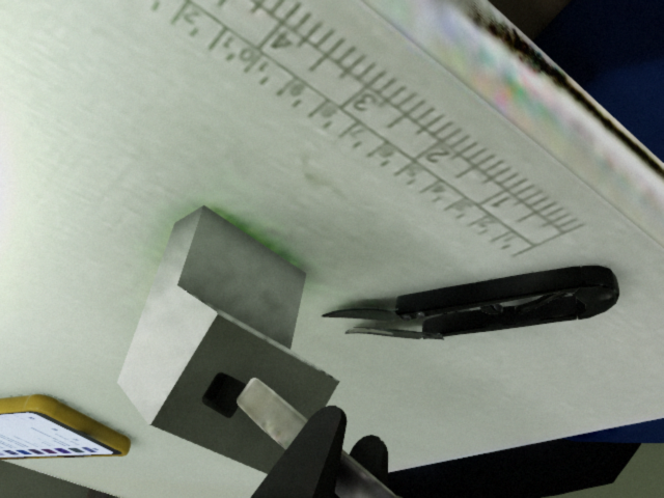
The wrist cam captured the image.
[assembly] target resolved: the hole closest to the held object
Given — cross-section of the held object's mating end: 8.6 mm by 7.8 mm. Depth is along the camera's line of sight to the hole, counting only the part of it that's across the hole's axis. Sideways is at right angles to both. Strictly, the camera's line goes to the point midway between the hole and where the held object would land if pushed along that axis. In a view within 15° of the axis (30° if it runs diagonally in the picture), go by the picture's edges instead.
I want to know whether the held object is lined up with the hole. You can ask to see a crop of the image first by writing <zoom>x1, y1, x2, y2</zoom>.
<zoom>160, 270, 360, 470</zoom>
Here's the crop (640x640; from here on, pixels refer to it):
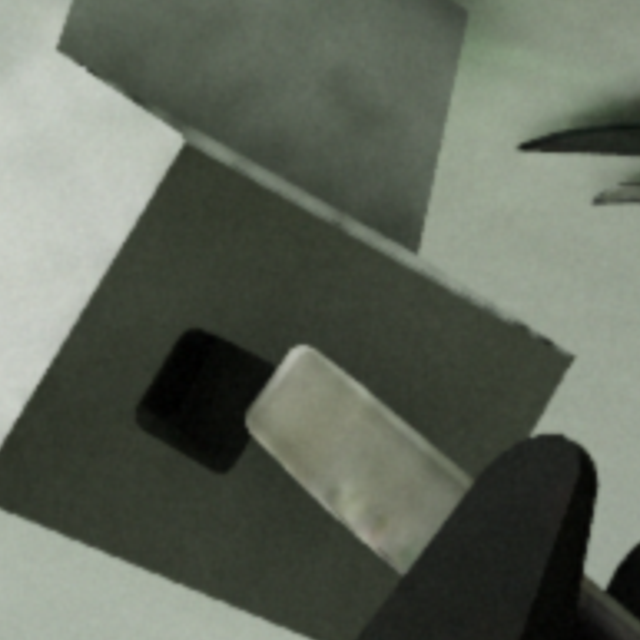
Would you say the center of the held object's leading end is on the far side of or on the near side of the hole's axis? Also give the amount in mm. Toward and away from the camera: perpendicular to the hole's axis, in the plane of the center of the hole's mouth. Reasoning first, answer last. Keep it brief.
Leading end at (280, 387), hole at (208, 400)
Gap along the axis ≈ 14.8 mm
Pushed straight in, it lands at (203, 322)
Its miss has a component of 55.2 px to the near side
Scale that way ≈ 10.74 px/mm
Offset = 55.2 / 10.74 = 5.1 mm
=> 5.1 mm to the near side
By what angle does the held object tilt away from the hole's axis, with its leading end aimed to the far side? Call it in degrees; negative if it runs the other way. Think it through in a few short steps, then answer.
Leading end at (280, 387)
20 mm back along its center line: (401, 493)
If it were straight, that would be at (405, 494)
The difference has a component of 3.7 px to the near side
At about 12.19 px/mm, that's 3.7 / 12.19 = 0.3 mm
Its rear end leans asin(0.3 / 20) = 1° that way, so its leading end points to the far side
=> 1
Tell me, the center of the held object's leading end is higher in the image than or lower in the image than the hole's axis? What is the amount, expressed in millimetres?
4.2 mm higher
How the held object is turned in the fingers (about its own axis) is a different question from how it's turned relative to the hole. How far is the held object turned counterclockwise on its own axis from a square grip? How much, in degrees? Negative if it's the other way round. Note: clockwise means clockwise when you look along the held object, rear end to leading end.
1
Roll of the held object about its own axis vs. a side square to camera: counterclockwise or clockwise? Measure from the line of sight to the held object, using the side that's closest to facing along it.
Counterclockwise
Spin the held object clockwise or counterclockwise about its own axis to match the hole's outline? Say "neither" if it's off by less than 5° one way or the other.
Counterclockwise
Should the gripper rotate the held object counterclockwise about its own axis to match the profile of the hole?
Yes
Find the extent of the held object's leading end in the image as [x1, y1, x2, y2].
[241, 341, 316, 433]
